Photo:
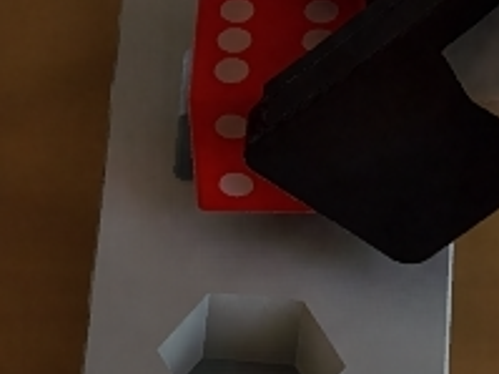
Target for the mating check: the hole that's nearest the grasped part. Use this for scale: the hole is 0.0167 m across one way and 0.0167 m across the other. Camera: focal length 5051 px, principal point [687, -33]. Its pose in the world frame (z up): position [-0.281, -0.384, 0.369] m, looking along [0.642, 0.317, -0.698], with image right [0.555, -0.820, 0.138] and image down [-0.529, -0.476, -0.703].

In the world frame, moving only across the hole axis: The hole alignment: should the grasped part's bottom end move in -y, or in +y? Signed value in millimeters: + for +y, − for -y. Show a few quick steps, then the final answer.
Move right ≈ -1.7 mm, along [0.54, -0.84, 0.00]
Move away from the camera ≈ 7.5 mm, along [0.84, 0.54, 0.00]
y: -1.7 × -0.84 + 7.5 × 0.54 = 5.5 mm
Final answer: 5.5
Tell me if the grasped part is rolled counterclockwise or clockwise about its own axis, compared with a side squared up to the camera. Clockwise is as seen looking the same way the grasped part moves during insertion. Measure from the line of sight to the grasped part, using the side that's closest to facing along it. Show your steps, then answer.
Across its leading end, its midline runs from [202, 155] to [366, 156]
Square to the camera, that would run from [201, 161] to [366, 150]
So it's rolled about 6° clockwise
Final answer: clockwise
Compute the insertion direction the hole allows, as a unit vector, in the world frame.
[0.00, 0.00, -1.00]
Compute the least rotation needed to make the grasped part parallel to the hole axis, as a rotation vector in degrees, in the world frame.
[6, 4, 0]
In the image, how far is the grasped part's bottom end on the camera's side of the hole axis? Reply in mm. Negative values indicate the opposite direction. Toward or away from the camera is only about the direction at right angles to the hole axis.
7.5
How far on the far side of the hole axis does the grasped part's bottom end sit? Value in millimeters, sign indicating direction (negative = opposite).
-7.5
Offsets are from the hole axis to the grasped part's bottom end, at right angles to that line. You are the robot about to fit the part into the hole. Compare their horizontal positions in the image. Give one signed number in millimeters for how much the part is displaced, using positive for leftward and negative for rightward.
-1.7 mm
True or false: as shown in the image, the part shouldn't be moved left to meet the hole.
False
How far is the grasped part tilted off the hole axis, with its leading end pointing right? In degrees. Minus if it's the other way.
7
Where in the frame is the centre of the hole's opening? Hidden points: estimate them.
[269, 120]
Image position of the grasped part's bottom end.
[284, 155]
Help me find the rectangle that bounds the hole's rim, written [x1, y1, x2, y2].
[172, 47, 363, 195]
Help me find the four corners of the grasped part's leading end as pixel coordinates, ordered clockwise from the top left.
[207, 96], [369, 97], [362, 216], [196, 215]
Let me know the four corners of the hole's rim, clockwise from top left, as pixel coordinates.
[185, 47], [363, 64], [356, 195], [172, 179]
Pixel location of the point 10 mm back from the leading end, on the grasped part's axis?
[279, 78]
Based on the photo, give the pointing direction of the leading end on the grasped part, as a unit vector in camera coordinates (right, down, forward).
[-0.01, 0.71, 0.70]
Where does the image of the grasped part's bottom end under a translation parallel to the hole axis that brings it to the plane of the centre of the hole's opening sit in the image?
[280, 182]
